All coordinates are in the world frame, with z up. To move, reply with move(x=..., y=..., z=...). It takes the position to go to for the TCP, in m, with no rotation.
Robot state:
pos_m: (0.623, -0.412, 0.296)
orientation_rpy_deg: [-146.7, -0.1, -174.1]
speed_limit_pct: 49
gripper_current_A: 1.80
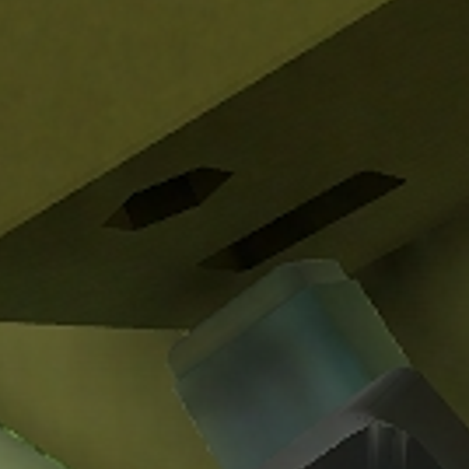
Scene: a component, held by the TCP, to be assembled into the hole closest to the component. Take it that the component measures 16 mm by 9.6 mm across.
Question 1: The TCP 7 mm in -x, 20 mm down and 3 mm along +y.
move(x=0.616, y=-0.409, z=0.276)
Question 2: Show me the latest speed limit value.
49%
